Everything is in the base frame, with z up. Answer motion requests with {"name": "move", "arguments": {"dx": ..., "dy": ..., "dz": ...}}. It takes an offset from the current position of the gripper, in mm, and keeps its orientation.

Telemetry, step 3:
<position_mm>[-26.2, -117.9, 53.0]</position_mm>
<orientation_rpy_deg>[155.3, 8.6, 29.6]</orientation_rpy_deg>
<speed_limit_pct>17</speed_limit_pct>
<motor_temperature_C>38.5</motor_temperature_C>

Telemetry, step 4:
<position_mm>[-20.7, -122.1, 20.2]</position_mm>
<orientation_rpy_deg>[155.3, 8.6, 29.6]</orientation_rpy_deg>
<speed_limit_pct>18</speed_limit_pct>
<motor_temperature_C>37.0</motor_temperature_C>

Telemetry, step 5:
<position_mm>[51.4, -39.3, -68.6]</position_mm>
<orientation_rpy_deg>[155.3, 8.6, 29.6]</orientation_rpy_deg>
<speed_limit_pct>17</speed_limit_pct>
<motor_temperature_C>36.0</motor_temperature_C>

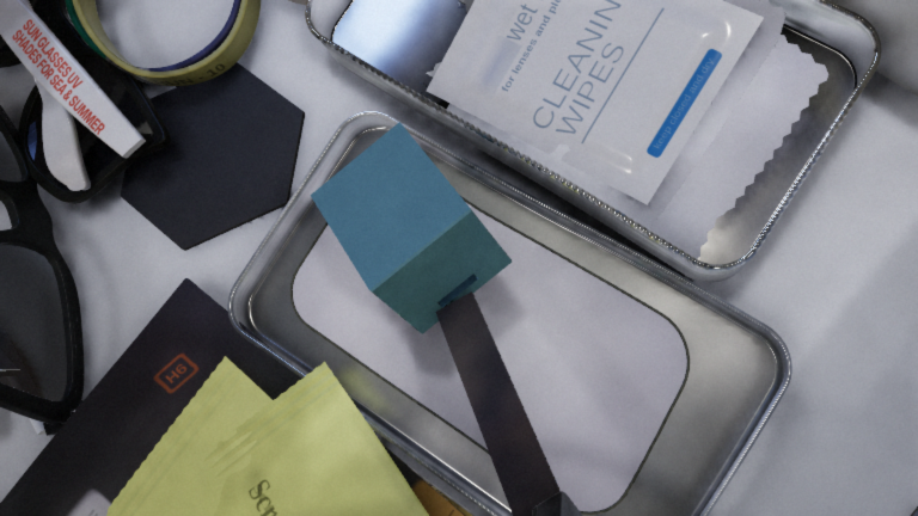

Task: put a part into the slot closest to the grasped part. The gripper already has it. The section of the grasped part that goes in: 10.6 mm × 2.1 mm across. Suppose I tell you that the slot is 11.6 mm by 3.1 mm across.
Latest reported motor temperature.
36.0 C
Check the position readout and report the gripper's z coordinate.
-68.6
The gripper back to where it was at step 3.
{"name": "move", "arguments": {"dx": -77.6, "dy": -78.6, "dz": 121.6}}
